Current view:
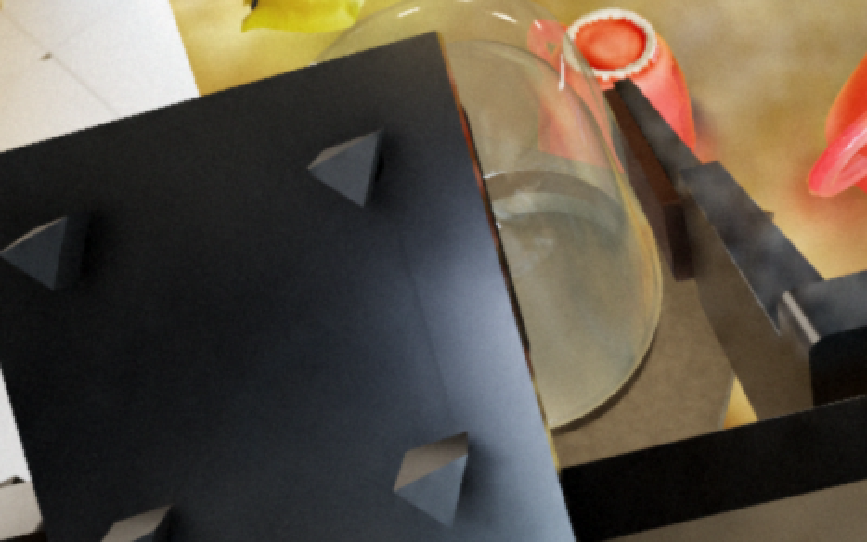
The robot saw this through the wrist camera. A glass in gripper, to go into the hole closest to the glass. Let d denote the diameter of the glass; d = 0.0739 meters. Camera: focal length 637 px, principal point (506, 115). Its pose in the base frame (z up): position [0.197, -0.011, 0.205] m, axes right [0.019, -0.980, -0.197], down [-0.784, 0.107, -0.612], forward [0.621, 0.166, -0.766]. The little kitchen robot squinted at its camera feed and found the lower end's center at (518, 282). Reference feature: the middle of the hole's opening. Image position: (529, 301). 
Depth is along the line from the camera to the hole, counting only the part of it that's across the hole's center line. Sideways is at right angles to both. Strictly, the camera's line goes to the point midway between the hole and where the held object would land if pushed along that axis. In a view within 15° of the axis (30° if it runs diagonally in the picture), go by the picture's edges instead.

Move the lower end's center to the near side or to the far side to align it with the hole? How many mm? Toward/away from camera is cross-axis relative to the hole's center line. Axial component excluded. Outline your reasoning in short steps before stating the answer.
Lower end at (518, 282), hole at (529, 301)
Gap along the axis ≈ 23.6 mm
Pushed straight in, it lands at (533, 315)
Its miss has a component of 14.9 px to the near side
Scale that way ≈ 3.23 px/mm
Offset = 14.9 / 3.23 = 4.6 mm
Final answer: 4.6 mm to the far side

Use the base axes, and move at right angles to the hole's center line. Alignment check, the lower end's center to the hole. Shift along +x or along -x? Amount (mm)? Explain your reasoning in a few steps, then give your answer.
Move right ≈ 0.6 mm, along [0.39, -0.92, 0.00]
Move to the far side ≈ 4.6 mm, along [0.92, 0.39, 0.00]
x: 0.6 × 0.39 + 4.6 × 0.92 = 4.5 mm
Final answer: 4.5 mm +x

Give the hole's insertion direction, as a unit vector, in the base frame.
[0.00, 0.00, -1.00]

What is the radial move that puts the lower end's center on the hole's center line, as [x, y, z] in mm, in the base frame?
[4.5, 1.3, 0.0]

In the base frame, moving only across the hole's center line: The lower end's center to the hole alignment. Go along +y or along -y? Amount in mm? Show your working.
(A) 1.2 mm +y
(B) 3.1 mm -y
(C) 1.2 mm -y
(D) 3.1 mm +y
Move right ≈ 0.6 mm, along [0.39, -0.92, 0.00]
Move to the far side ≈ 4.6 mm, along [0.92, 0.39, 0.00]
y: 0.6 × -0.92 + 4.6 × 0.39 = 1.2 mm
Final answer: A

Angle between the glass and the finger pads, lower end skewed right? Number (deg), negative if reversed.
0

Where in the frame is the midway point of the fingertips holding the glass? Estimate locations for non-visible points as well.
(469, 157)

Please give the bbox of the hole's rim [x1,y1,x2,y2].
[408, 192, 658, 439]

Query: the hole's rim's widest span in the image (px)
256

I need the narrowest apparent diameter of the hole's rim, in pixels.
241

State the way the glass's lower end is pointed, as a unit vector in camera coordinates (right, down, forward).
[0.21, 0.61, 0.76]

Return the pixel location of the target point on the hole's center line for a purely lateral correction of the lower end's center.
(514, 267)

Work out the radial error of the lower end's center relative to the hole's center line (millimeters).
4.7
